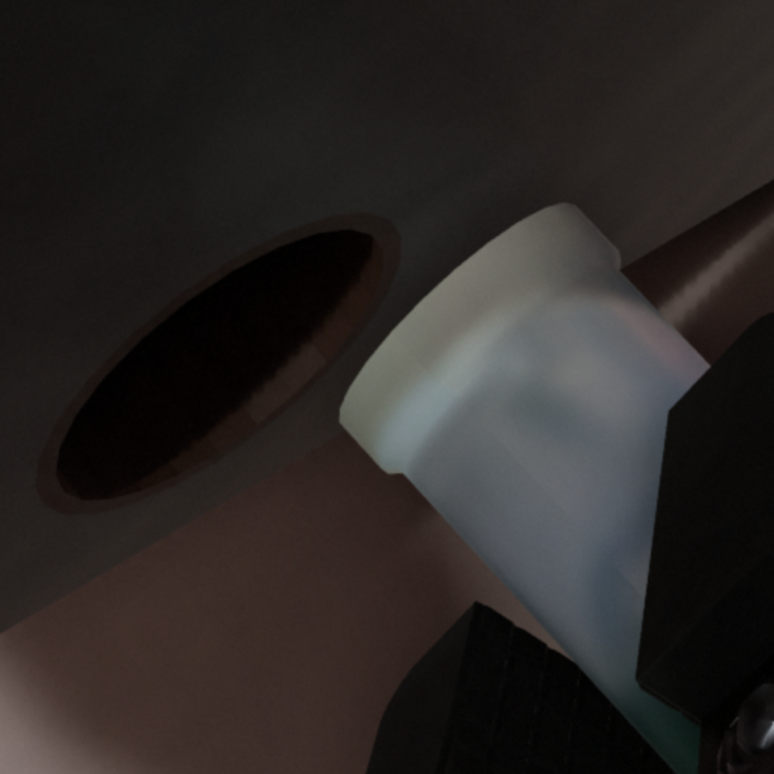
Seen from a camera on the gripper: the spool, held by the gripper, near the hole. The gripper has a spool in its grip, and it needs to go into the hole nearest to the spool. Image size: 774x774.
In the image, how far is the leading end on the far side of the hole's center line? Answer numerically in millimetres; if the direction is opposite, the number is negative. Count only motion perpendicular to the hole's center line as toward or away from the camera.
+6.9
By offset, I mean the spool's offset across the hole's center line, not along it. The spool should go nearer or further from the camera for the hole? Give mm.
Nearer, 6.9 mm.
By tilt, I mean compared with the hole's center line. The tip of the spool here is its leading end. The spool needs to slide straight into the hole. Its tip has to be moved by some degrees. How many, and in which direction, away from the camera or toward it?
4.1 degrees, away from the camera.
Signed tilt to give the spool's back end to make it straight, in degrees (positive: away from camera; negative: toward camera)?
-4.1°
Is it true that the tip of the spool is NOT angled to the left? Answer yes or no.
no
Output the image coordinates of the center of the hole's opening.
(224, 369)
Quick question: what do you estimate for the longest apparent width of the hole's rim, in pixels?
401 px
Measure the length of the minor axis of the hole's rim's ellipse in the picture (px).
140 px
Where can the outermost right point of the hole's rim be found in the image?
(379, 242)
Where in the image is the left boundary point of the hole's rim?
(69, 496)
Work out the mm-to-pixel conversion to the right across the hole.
22.8
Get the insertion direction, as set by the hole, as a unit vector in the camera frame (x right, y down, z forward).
[-0.62, -0.75, 0.23]
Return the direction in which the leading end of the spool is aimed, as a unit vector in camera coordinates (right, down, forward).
[-0.67, -0.73, 0.16]
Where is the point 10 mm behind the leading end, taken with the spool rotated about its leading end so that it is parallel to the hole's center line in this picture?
(594, 478)
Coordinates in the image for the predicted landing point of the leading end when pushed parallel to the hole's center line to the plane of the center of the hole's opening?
(422, 273)
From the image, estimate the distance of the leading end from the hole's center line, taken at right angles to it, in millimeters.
11.9 mm
